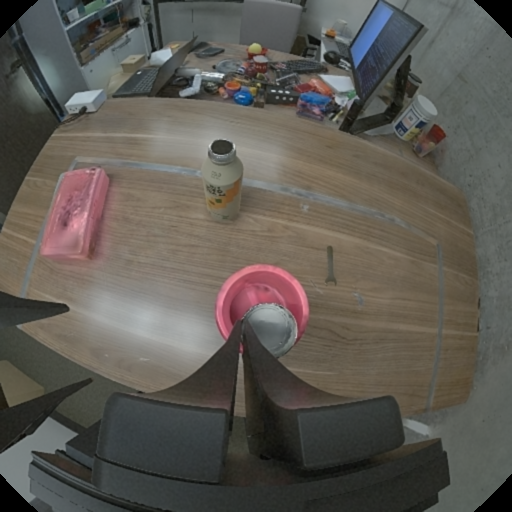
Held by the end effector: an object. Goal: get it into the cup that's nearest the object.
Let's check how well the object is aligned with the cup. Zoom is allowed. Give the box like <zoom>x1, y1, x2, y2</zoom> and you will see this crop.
<zoom>170, 200, 380, 410</zoom>
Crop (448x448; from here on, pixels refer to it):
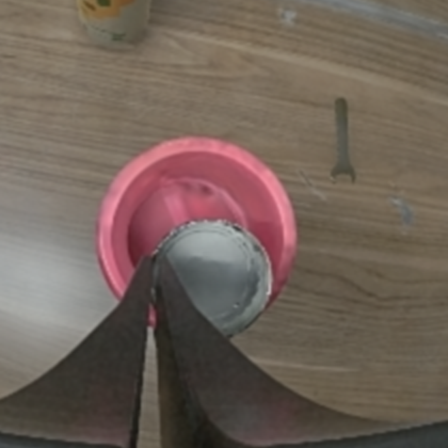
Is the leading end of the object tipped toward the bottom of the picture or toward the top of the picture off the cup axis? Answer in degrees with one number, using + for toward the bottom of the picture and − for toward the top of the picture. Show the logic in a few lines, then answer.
Leading end at [204, 274]
10 mm back along its center line: [208, 279]
If it were straight, that would be at [209, 275]
The difference has a component of 3.6 px toward the bottom of the picture
At about 3.2 px/mm, that's 3.6 / 3.2 = 1.1 mm
Its tail end leans asin(1.1 / 10) = 6° that way, so its leading end points toward the top of the picture
So: -6
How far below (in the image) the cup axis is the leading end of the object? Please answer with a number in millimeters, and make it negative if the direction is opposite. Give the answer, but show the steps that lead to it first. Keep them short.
Leading end at [204, 274], cup at [199, 236]
Gap along the axis ≈ 6.5 mm
Pushed straight in, it lands at [201, 273]
Its miss has a component of 37.4 px toward the bottom of the picture
Scale that way ≈ 2.9 px/mm
Offset = 37.4 / 2.9 = 12.9 mm
So: +12.9
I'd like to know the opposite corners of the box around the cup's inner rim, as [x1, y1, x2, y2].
[112, 151, 283, 322]
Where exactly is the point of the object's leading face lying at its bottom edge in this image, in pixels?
[204, 328]
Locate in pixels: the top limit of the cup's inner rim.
[199, 150]
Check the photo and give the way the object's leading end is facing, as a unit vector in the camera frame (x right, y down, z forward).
[-0.09, 0.16, 0.98]
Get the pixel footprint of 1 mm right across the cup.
2.9
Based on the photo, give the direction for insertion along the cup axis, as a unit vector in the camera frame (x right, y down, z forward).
[-0.11, 0.27, 0.96]
